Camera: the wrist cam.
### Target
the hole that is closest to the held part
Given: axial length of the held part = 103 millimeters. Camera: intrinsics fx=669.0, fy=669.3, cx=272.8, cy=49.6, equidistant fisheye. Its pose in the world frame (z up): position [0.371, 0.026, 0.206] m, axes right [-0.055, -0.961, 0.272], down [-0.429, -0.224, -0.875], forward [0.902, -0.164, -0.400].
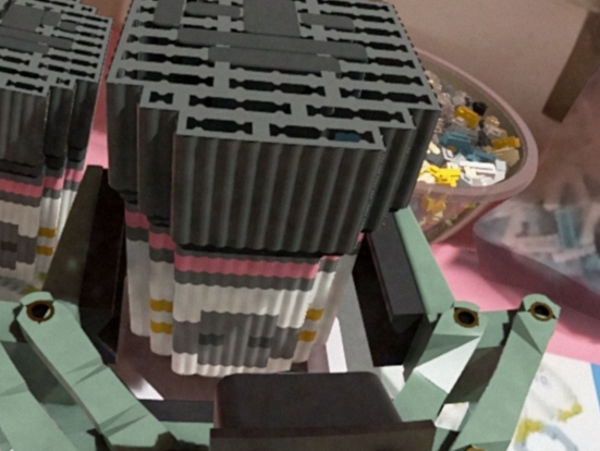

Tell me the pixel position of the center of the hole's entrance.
x=229, y=339
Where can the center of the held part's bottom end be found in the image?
x=229, y=311
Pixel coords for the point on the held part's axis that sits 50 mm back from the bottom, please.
x=245, y=194
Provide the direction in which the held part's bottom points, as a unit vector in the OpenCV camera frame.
[-0.13, 0.88, 0.47]
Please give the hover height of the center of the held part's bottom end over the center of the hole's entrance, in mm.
6.6 mm
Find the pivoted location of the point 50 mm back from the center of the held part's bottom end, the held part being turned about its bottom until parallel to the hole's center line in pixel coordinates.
x=272, y=192
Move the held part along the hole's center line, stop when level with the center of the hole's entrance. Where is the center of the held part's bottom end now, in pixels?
x=224, y=325
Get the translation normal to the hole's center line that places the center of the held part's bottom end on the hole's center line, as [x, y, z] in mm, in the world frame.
[-5.9, -1.5, 0.0]
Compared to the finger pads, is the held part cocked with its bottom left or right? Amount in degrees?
left, 1°
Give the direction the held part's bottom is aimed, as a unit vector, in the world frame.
[0.05, -0.15, -0.99]
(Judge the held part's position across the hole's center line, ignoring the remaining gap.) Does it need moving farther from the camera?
No.
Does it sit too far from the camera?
Yes.
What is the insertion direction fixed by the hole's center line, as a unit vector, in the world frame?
[0.00, 0.00, -1.00]
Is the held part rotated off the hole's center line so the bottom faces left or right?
right
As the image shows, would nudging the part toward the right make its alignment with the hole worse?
No
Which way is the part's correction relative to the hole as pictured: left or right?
Right
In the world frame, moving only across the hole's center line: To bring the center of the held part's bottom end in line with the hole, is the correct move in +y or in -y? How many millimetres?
-y, 1.5 mm
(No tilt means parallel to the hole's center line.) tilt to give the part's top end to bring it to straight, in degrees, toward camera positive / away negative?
-5°
